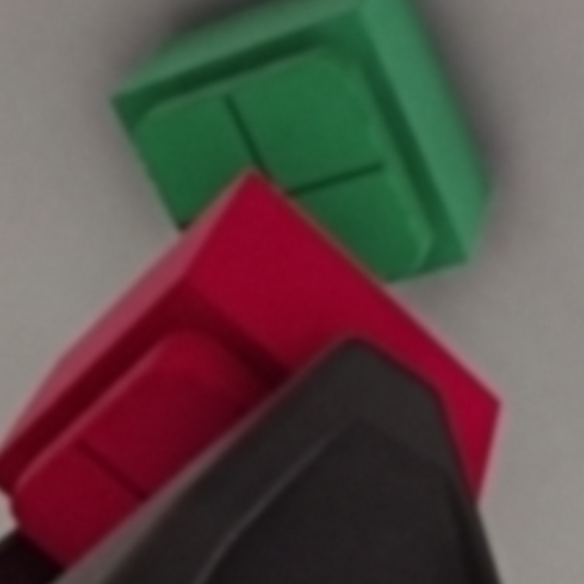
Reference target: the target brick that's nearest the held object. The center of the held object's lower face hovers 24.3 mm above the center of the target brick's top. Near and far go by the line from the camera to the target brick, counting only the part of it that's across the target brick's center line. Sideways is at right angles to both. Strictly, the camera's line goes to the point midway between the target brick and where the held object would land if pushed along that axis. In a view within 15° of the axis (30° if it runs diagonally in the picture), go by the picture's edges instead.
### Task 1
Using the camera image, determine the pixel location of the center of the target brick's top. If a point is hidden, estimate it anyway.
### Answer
(276, 197)
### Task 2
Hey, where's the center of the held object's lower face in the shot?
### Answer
(270, 378)
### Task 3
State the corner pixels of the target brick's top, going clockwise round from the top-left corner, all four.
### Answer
(119, 128), (336, 52), (434, 271), (223, 326)
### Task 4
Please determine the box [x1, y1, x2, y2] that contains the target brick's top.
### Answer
[119, 52, 434, 326]
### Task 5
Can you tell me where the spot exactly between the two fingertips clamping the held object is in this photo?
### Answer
(233, 443)
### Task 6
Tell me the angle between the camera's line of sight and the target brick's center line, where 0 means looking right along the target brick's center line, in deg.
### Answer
31
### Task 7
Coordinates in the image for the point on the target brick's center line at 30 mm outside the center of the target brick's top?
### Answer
(188, 345)
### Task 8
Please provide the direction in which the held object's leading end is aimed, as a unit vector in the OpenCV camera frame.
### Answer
[0.29, -0.61, 0.74]
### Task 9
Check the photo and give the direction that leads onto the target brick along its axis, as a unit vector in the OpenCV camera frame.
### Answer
[0.30, -0.61, 0.73]
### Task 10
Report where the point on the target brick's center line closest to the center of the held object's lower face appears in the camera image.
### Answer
(207, 312)
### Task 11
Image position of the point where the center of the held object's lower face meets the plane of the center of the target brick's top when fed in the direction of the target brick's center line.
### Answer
(330, 256)
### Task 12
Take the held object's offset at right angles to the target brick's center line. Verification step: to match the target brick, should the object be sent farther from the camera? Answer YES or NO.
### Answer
NO
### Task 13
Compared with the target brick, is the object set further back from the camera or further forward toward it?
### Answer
Further back
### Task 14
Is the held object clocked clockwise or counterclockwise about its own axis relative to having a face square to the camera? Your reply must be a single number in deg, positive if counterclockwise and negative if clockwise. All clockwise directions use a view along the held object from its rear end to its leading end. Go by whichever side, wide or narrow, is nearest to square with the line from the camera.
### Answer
-20
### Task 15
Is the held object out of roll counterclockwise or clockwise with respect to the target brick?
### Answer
Counterclockwise
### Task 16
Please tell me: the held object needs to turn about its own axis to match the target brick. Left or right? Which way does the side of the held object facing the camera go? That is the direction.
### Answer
Right
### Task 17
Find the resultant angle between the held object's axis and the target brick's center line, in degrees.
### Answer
1
